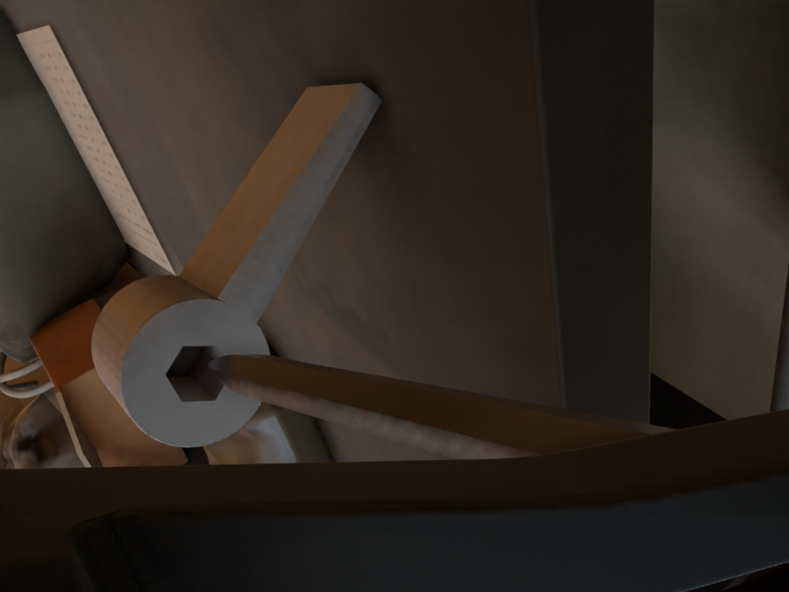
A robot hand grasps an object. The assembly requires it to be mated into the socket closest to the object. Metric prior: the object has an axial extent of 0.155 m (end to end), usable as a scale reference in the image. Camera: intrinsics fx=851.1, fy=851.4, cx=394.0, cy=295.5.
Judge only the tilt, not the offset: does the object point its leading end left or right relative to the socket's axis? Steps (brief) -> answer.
Leading end at (211, 365)
50 mm back along its center line: (326, 392)
If it were straight, that would be at (312, 446)
The difference has a component of 16.7 px right
At about 6.07 px/mm, that's 16.7 / 6.07 = 2.8 mm
Its rear end leans asin(2.8 / 50) = 3° that way, so its leading end points left
Final answer: Left
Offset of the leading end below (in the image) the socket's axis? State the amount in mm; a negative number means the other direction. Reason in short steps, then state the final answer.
Leading end at (211, 365), socket at (199, 373)
Gap along the axis ≈ 12.2 mm
Pushed straight in, it lands at (193, 351)
Its miss has a component of 23.3 px toward the top of the picture
Scale that way ≈ 4.47 px/mm
Offset = 23.3 / 4.47 = 5.2 mm
Final answer: -5.2
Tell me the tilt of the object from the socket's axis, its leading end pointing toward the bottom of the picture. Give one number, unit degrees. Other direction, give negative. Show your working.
Leading end at (211, 365)
50 mm back along its center line: (326, 392)
If it were straight, that would be at (312, 446)
The difference has a component of 49.3 px toward the top of the picture
At about 6.21 px/mm, that's 49.3 / 6.21 = 7.9 mm
Its rear end leans asin(7.9 / 50) = 9° that way, so its leading end points toward the bottom of the picture
Final answer: 9
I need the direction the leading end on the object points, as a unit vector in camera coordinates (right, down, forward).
[-0.53, -0.01, 0.84]
